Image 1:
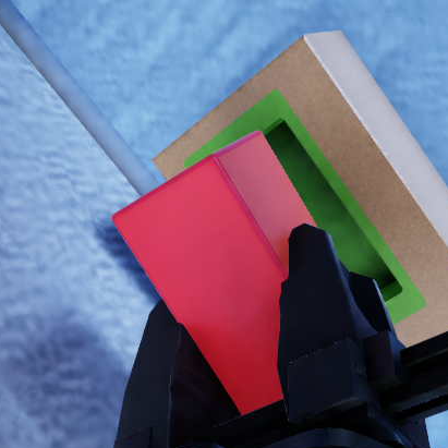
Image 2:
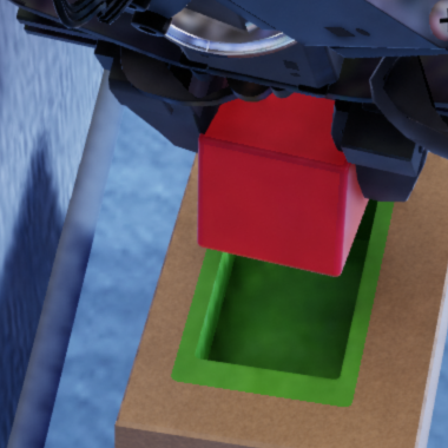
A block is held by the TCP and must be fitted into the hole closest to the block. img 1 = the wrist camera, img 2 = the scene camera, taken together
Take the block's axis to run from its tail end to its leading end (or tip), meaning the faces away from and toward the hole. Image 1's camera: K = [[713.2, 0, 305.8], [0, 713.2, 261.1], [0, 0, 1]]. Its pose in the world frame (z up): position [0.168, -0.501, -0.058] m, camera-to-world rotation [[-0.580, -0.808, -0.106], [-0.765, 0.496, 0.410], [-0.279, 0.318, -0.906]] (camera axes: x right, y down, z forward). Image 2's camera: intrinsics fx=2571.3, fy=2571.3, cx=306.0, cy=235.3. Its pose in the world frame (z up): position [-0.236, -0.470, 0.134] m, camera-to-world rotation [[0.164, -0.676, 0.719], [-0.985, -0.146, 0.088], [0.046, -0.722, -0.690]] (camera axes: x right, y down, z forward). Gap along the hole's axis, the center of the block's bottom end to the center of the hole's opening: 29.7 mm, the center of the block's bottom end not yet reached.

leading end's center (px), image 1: (275, 259)
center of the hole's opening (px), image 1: (303, 232)
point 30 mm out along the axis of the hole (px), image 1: (270, 265)
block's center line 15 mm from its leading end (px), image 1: (255, 281)
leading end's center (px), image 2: (307, 164)
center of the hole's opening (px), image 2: (291, 267)
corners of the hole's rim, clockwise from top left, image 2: (247, 164), (381, 184), (339, 380), (193, 358)
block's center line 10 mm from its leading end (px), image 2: (309, 128)
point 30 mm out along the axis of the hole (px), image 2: (297, 163)
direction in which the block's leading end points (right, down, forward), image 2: [-0.04, 0.71, 0.71]
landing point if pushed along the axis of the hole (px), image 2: (300, 267)
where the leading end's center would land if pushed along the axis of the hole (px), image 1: (307, 227)
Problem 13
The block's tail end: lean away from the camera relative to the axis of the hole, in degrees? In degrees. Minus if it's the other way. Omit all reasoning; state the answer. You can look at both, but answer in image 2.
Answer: -1
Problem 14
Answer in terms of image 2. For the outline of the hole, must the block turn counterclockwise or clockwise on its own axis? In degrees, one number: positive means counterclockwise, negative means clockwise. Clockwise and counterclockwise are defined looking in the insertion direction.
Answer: +6
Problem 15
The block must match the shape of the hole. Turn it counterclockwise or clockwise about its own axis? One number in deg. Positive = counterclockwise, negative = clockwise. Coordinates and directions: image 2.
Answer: +6
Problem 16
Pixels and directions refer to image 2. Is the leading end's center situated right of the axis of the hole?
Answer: yes
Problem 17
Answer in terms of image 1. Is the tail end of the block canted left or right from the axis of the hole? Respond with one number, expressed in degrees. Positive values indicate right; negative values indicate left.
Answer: +1
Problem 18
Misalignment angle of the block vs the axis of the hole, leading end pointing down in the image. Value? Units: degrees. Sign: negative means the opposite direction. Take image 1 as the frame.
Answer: -1
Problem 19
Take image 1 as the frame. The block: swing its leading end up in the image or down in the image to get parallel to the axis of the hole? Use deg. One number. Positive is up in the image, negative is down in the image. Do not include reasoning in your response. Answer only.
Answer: -1
